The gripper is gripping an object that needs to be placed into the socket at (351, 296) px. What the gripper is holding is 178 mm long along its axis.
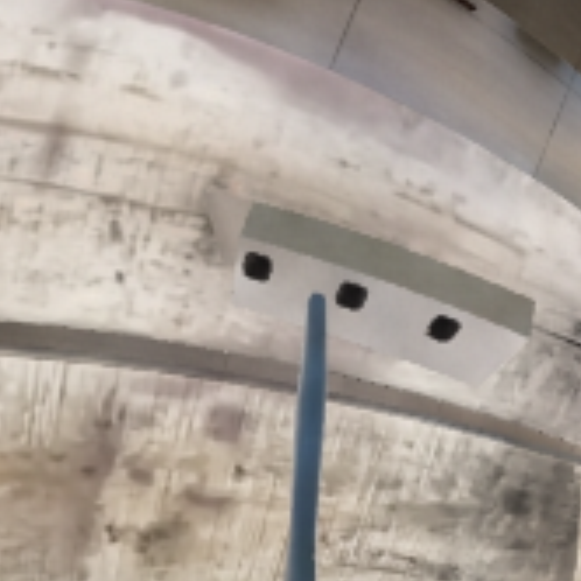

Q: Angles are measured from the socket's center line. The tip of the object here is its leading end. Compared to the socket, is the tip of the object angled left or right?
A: Left.
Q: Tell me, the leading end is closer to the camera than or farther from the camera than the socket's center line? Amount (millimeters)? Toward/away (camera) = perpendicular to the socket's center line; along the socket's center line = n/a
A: 10.1 mm closer
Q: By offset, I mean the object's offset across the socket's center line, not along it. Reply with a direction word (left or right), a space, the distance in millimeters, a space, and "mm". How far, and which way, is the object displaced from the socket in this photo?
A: left 11.0 mm
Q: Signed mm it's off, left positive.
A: 11.0 mm
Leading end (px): (317, 293)
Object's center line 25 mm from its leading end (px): (313, 359)
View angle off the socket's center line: 55°
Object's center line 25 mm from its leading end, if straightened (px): (296, 356)
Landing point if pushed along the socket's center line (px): (325, 270)
